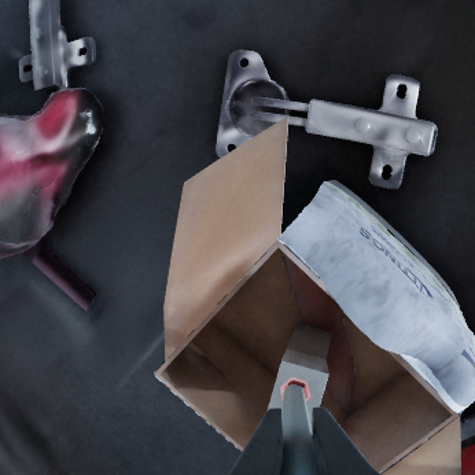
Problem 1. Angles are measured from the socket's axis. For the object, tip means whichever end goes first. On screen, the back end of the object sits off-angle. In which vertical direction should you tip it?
Down
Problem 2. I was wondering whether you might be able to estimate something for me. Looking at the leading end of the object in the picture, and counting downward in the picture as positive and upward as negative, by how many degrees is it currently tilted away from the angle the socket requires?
+2.2°
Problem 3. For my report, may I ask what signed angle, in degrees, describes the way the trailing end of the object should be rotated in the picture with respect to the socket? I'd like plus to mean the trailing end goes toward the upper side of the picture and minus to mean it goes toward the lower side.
-2.2°
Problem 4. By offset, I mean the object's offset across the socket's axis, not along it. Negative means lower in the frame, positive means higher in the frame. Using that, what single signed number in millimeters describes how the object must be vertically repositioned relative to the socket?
-2.4 mm
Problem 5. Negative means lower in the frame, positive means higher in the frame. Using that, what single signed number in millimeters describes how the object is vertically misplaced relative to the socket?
+2.4 mm
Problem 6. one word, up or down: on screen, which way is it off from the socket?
up
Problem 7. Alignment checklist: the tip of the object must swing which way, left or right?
right
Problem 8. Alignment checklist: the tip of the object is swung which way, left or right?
left
